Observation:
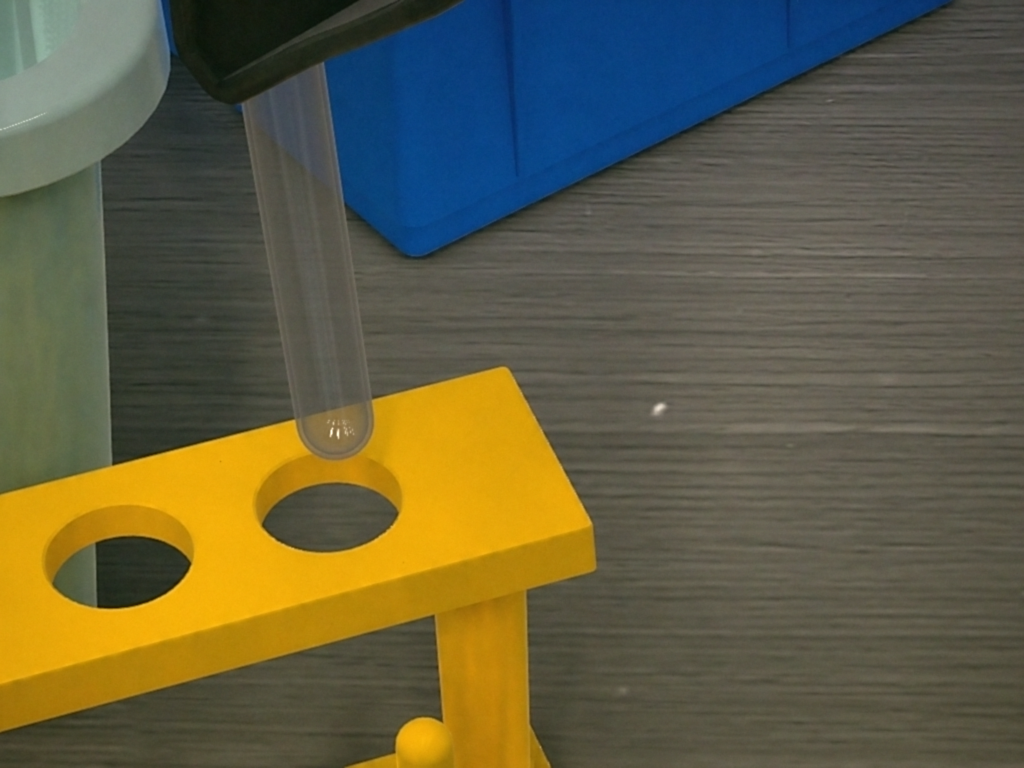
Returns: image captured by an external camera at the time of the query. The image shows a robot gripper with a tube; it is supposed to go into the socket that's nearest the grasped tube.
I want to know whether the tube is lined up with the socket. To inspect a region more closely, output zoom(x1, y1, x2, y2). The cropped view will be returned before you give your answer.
zoom(80, 160, 570, 650)
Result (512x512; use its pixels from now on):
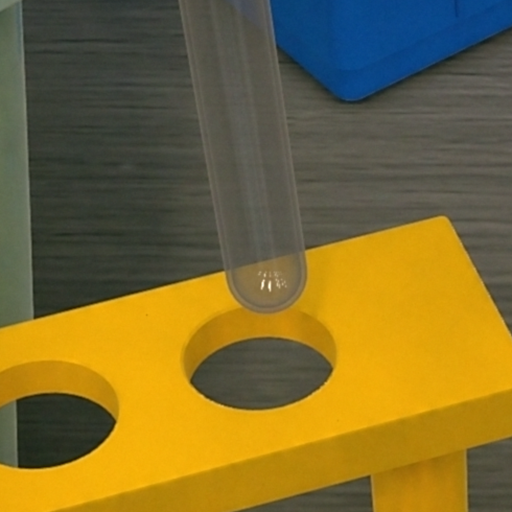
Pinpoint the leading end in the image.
[271, 304]
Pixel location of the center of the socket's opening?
[259, 354]
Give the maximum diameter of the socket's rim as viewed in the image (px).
154 px
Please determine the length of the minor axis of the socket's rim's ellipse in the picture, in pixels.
105 px
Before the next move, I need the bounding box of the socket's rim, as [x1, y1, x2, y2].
[183, 302, 337, 408]
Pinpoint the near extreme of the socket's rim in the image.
[264, 408]
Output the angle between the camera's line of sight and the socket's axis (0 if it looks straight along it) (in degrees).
47 degrees
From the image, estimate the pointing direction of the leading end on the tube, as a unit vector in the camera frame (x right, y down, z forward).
[0.09, 0.78, 0.62]
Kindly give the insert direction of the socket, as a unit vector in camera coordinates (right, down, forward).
[0.03, 0.75, 0.66]
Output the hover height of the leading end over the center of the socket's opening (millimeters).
5 mm
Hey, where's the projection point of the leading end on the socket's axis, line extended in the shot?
[257, 330]
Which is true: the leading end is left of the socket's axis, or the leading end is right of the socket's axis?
right
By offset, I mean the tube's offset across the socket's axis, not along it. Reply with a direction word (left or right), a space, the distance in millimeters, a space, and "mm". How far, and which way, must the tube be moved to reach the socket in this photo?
left 2 mm
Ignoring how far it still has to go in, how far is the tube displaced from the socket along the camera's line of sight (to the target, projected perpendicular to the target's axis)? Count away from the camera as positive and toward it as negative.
+5 mm
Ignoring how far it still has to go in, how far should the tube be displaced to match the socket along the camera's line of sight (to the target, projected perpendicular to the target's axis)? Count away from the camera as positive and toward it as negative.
-5 mm
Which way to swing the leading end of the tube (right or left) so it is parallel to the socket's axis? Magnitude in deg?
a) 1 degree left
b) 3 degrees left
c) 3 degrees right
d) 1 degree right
b
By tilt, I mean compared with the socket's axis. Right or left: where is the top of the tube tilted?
left
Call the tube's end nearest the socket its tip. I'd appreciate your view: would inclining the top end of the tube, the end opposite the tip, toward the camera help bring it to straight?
Yes
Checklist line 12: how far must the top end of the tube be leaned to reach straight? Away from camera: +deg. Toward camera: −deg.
-3°
